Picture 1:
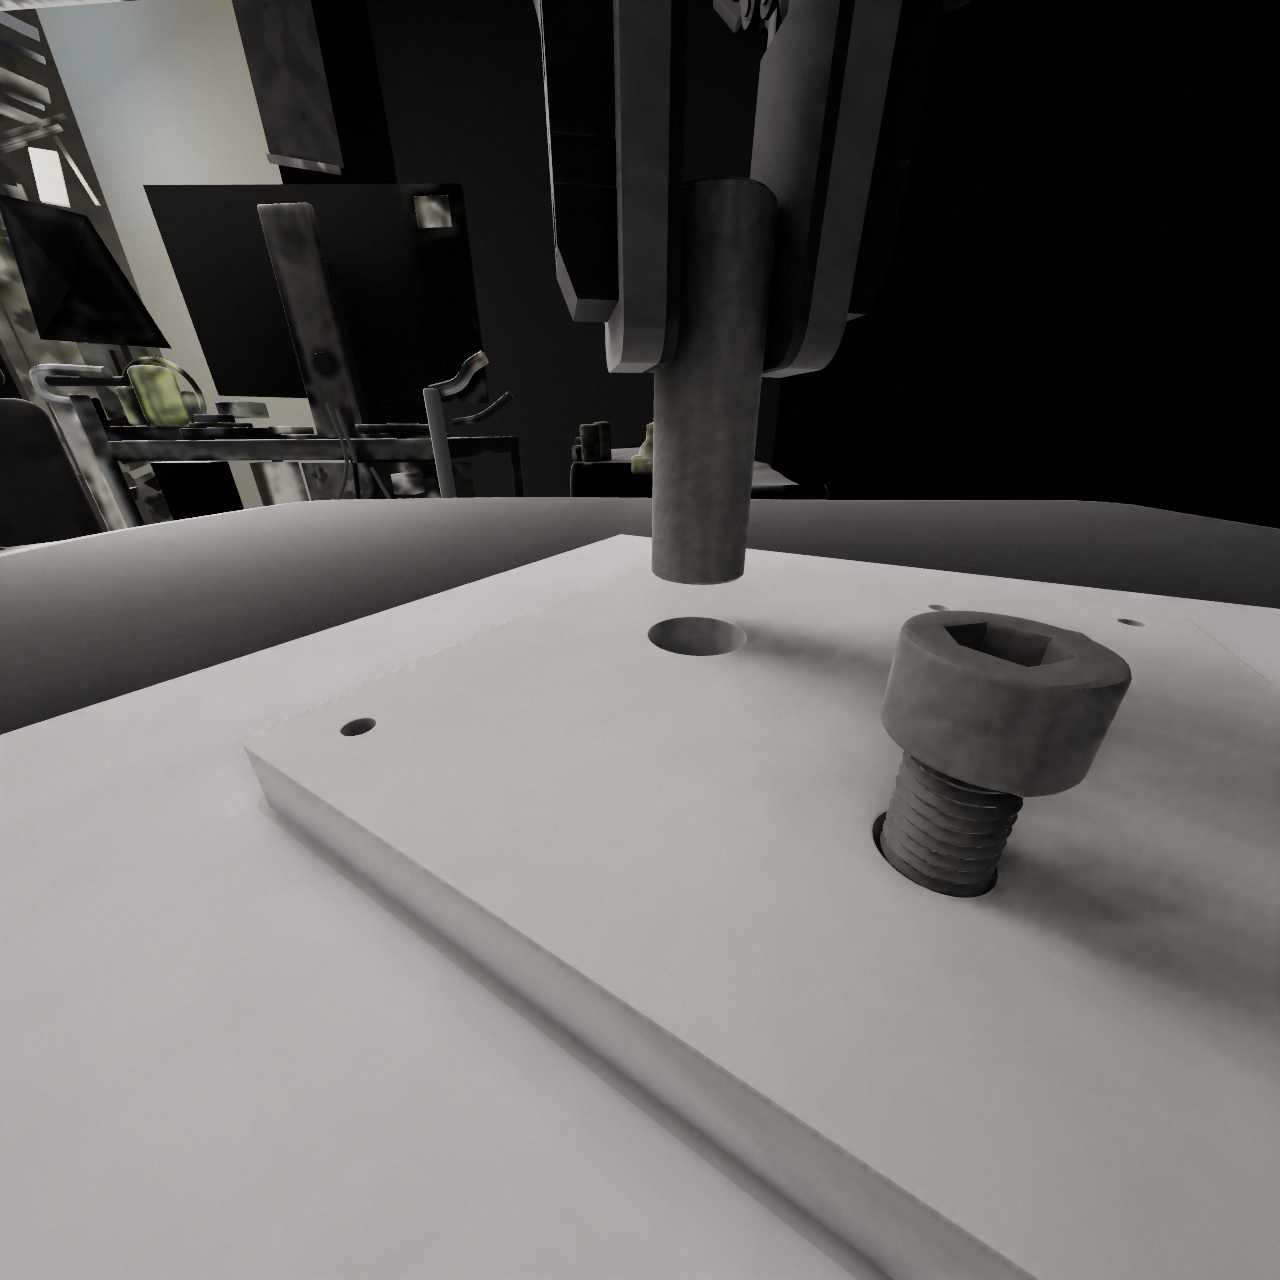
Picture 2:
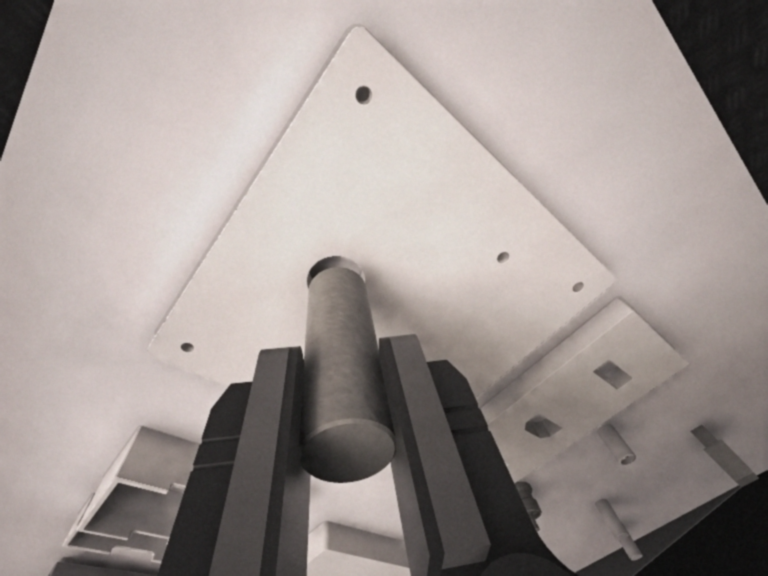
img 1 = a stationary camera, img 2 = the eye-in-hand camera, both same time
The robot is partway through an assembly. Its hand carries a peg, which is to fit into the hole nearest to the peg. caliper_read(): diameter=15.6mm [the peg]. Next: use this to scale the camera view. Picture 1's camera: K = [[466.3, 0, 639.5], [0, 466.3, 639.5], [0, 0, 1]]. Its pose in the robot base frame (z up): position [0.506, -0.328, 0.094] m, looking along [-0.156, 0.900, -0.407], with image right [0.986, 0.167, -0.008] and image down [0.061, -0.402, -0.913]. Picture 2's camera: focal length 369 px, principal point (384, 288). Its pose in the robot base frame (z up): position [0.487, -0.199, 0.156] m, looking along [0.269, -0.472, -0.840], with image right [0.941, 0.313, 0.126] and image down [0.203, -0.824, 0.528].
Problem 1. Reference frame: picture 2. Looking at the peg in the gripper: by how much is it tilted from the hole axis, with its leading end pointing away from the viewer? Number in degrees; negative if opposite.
1
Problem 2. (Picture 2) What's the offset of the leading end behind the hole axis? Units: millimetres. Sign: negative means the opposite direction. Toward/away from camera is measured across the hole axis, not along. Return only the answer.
-3
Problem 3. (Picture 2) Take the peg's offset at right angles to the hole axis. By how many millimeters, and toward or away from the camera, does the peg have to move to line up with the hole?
3 mm away from the camera.
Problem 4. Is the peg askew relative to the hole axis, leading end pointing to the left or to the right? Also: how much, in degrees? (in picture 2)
1 deg left
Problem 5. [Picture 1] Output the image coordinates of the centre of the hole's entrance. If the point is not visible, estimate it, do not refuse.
(696, 634)
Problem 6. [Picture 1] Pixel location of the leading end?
(696, 573)
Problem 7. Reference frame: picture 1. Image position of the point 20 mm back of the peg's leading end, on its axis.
(703, 446)
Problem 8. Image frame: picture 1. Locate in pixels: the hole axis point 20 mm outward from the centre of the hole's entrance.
(702, 516)
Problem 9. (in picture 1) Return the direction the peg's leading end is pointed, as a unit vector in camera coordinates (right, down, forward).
[0.00, 0.92, 0.39]
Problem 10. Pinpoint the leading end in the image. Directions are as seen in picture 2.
(337, 292)
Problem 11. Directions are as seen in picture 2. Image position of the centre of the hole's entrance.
(336, 282)
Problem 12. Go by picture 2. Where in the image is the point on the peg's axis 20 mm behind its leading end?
(340, 338)
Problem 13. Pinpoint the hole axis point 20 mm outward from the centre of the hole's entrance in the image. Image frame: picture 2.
(337, 323)
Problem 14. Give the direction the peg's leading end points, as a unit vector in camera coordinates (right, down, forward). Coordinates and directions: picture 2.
[-0.14, -0.51, 0.85]
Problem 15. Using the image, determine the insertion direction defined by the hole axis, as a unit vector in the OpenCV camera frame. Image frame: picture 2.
[-0.13, -0.53, 0.84]
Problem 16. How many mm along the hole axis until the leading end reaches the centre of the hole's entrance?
10 mm
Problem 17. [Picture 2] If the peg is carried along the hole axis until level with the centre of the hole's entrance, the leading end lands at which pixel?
(337, 273)
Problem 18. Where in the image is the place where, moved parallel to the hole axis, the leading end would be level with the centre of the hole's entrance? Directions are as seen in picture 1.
(694, 627)
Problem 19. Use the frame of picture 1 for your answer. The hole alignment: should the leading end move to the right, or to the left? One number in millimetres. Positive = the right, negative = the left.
0
